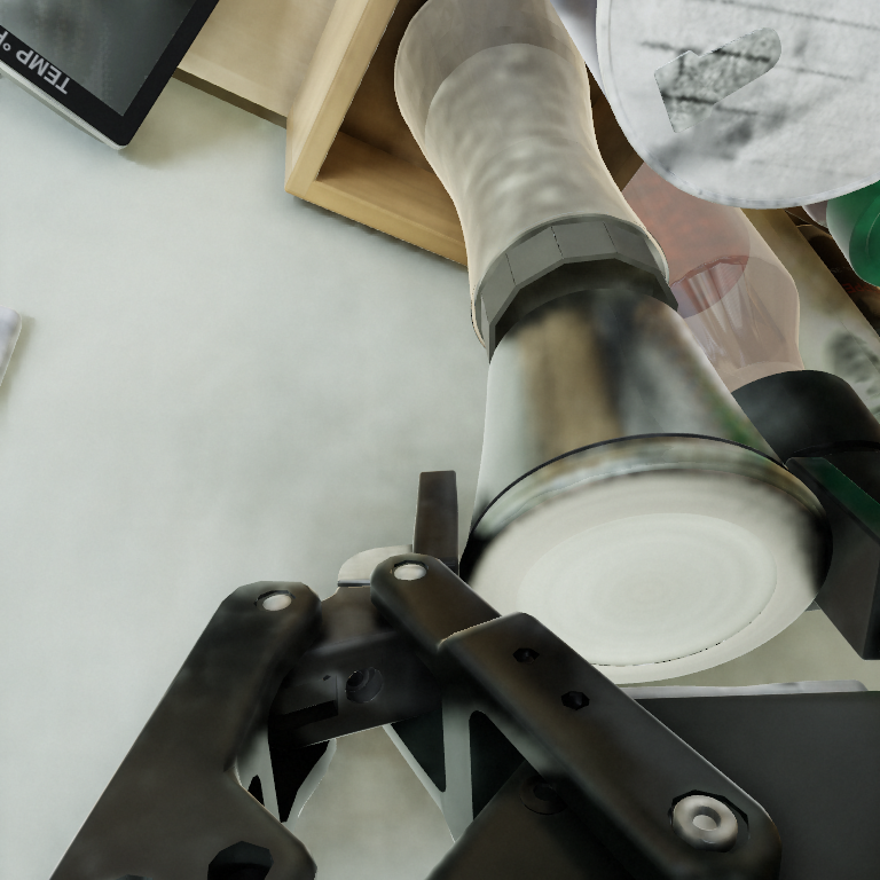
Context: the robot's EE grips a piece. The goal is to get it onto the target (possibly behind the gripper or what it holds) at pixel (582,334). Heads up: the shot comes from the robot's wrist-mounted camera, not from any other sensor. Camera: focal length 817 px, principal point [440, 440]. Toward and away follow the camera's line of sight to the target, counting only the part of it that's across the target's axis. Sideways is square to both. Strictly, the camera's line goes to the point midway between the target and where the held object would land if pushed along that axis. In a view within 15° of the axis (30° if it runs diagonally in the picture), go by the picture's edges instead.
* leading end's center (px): [591, 376]
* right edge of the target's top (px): [676, 299]
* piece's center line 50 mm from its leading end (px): [632, 546]
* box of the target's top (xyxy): [488, 253, 676, 403]
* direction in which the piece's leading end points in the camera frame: [-0.02, -0.69, 0.72]
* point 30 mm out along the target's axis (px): [616, 428]
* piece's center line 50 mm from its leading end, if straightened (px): [654, 554]
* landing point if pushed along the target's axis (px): [585, 360]

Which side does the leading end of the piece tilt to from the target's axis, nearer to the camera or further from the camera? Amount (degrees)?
further, 4.8°

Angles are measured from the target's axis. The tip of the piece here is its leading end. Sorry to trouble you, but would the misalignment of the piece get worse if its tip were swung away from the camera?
Yes

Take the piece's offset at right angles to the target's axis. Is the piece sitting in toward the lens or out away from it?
out

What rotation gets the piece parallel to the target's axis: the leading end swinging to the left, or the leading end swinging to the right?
left
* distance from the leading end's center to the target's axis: 8 mm
